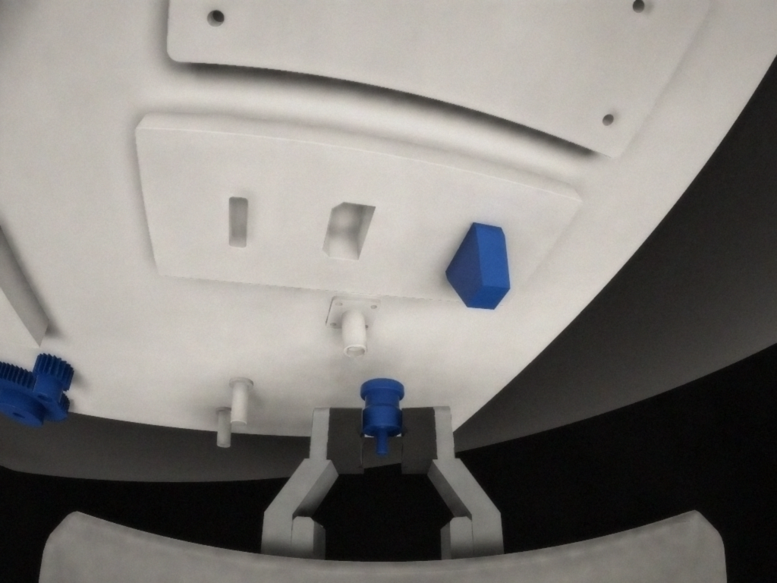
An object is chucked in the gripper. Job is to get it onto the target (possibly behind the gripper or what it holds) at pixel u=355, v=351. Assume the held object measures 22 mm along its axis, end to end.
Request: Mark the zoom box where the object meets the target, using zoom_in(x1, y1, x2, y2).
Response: zoom_in(300, 290, 490, 480)
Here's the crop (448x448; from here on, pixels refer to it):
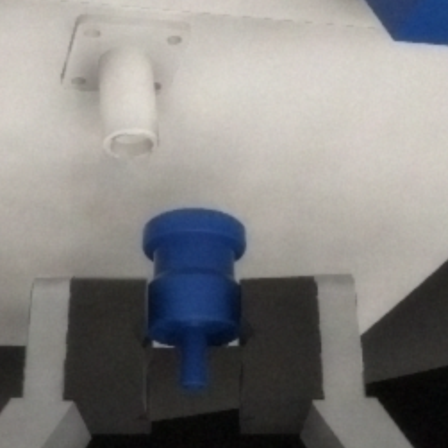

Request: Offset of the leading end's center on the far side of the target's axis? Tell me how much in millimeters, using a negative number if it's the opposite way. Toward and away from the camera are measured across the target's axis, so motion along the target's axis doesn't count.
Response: 0

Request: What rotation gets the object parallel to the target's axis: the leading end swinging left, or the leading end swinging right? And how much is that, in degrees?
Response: left, 6°

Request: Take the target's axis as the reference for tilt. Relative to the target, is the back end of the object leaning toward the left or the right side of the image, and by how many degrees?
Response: Toward the left side, 6 degrees

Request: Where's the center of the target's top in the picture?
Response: [131, 146]

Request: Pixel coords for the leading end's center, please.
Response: [194, 229]

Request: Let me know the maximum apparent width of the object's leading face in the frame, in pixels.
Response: 103 px

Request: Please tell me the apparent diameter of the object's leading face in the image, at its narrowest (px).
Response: 43 px

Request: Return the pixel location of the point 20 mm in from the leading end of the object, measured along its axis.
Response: [193, 368]

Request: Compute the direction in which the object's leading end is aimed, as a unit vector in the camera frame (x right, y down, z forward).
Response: [0.00, -0.78, 0.62]

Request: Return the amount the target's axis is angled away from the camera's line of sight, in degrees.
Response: 60°

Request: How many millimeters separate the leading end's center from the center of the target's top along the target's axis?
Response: 14 mm

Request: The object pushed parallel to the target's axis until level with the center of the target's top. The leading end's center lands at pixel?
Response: [183, 141]
